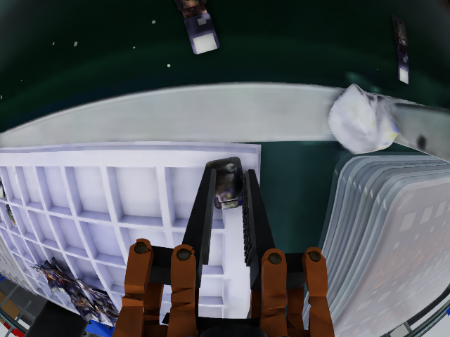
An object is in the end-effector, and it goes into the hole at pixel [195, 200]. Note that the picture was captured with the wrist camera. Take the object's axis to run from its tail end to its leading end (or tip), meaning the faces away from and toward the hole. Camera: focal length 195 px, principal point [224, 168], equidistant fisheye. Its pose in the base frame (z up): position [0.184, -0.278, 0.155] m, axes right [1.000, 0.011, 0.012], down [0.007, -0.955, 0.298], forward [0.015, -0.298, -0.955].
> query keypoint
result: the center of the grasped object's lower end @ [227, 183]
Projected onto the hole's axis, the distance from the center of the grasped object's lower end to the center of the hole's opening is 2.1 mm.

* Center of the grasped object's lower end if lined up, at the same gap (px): [195, 201]
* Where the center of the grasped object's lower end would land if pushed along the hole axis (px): [227, 182]
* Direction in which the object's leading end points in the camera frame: [0.00, -0.28, 0.96]
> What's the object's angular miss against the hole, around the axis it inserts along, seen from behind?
12 degrees counterclockwise
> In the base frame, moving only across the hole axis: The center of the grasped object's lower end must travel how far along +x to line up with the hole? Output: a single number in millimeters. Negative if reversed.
-25
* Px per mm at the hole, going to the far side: 1.1
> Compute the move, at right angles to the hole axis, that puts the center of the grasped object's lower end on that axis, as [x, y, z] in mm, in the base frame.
[-24.8, -15.2, 0.0]
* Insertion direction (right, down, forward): [-0.01, -0.30, 0.95]
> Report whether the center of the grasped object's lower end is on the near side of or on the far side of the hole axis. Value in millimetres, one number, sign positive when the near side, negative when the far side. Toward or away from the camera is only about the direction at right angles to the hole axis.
18
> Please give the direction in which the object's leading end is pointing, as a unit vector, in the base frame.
[0.01, -0.02, -1.00]
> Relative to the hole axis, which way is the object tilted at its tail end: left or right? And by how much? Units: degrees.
Left, 1°
